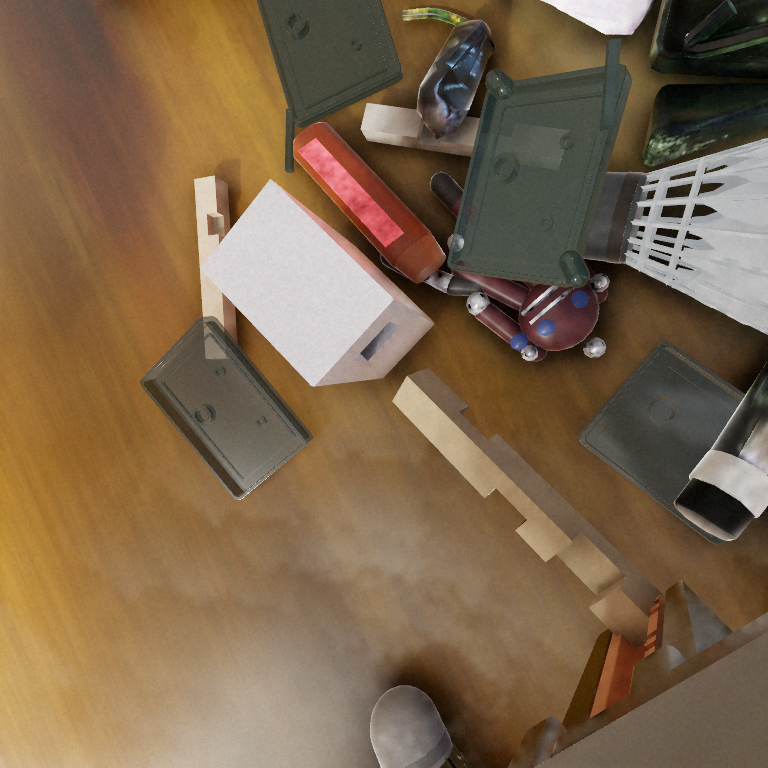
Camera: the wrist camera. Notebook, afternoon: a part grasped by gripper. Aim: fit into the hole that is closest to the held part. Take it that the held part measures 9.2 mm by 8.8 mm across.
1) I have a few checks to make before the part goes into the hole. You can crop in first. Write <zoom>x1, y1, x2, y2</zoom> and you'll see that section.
<zoom>320, 270, 550, 500</zoom>
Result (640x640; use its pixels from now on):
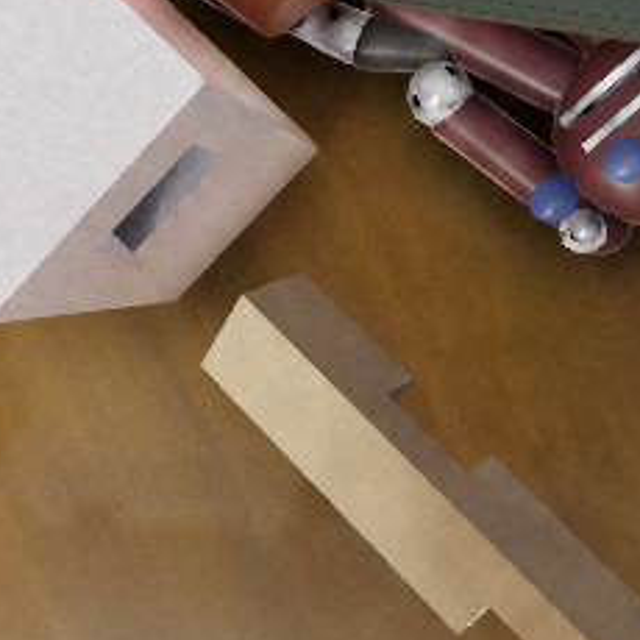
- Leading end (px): x=251, y=318
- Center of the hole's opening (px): x=160, y=202
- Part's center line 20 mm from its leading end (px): x=405, y=473
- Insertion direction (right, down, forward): [-0.69, -0.71, 0.15]
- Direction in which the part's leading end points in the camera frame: [-0.65, -0.67, 0.36]
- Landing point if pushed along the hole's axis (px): x=138, y=204

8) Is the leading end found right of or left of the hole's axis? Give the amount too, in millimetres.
1.7 mm left

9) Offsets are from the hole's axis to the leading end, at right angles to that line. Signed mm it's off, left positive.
1.7 mm

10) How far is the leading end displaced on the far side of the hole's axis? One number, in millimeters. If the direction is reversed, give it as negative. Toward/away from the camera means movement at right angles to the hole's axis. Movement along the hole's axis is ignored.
-6.1

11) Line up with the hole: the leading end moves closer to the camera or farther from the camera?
Farther

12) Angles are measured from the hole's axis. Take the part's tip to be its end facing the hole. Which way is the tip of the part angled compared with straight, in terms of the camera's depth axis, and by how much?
Away from the camera, 13°

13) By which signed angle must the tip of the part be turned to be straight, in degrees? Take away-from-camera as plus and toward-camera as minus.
-13°

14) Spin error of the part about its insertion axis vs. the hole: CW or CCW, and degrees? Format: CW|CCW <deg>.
CCW 29
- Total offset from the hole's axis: 6.3 mm
